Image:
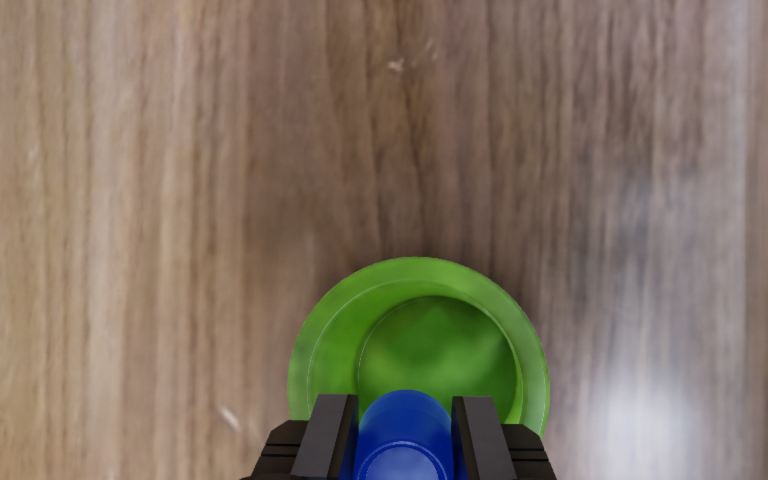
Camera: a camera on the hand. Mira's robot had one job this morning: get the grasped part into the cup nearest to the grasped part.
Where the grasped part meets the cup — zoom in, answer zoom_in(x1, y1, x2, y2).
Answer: zoom_in(240, 60, 660, 480)
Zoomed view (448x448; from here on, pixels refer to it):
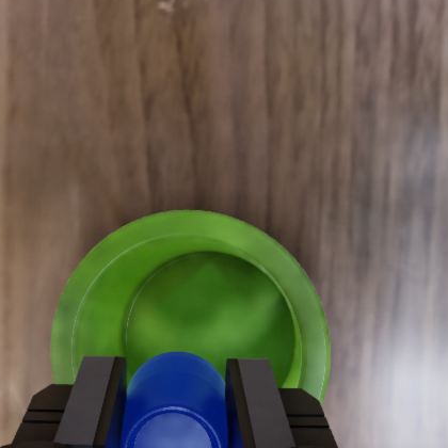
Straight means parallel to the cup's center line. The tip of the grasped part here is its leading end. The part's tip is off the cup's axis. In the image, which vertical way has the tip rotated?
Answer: Up
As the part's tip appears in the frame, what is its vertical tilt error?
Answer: Tip tilted up
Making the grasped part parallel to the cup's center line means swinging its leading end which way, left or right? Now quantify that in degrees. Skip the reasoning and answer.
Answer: Right, 7 deg
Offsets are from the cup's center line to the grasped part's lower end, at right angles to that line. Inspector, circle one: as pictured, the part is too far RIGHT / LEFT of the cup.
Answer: Left
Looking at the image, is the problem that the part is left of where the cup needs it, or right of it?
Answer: It's left of it.
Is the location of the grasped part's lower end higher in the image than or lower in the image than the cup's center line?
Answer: Lower
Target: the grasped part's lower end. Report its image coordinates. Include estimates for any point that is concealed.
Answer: (177, 401)
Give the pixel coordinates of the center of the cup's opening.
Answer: (186, 351)
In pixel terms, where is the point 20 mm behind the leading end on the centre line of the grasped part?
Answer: (174, 438)
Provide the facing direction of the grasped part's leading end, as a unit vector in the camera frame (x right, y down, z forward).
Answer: [0.05, -0.07, 1.00]
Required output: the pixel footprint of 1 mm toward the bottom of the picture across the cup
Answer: 5.6
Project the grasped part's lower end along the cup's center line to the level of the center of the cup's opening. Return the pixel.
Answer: (179, 399)
